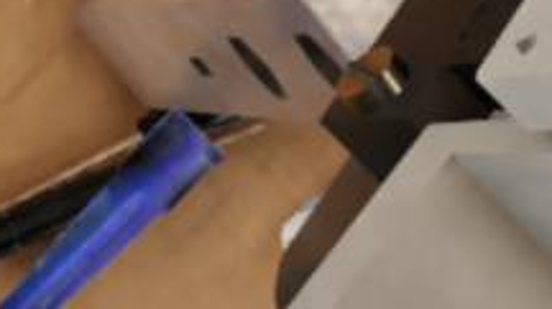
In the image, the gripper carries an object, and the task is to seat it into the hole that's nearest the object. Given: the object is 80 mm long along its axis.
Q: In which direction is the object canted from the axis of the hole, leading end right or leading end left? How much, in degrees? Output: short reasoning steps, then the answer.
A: Leading end at (200, 131)
30 mm back along its center line: (71, 264)
If it were straight, that would be at (72, 266)
The difference has a component of 1.7 px left
At about 6.43 px/mm, that's 1.7 / 6.43 = 0.3 mm
Its tail end leans asin(0.3 / 30) = 1° that way, so its leading end points right
Final answer: 1° right
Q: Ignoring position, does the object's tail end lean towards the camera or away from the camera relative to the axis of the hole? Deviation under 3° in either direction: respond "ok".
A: Away
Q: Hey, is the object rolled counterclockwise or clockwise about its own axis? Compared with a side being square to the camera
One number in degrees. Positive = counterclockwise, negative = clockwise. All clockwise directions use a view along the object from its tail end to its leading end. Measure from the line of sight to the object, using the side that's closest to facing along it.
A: -19
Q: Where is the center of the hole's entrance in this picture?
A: (258, 67)
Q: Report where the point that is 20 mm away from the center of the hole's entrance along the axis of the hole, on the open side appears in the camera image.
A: (176, 153)
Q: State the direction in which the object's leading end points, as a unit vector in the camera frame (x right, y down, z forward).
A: [0.70, -0.72, -0.02]
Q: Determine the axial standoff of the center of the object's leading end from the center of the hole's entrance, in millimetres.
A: 13.9
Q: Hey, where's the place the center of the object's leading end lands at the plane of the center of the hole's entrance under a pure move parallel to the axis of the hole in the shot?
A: (257, 72)
